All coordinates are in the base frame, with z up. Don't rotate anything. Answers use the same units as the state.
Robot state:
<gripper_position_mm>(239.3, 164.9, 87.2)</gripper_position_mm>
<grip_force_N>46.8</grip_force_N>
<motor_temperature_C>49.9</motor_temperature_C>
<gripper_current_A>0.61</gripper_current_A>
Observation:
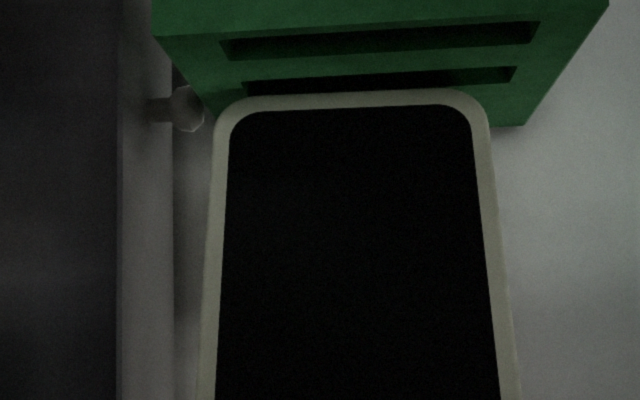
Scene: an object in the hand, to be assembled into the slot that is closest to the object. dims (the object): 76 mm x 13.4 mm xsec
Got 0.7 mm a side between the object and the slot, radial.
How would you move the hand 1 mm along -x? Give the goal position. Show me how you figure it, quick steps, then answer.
Now at (239.3, 164.9, 87.2)
Move by (-1.0, 0.0, 0.0)
x: 239.3 - 1.0 = 238.3
y: 164.9 + 0.0 = 164.9
z: 87.2 + 0.0 = 87.2
=> (238.3, 164.9, 87.2)
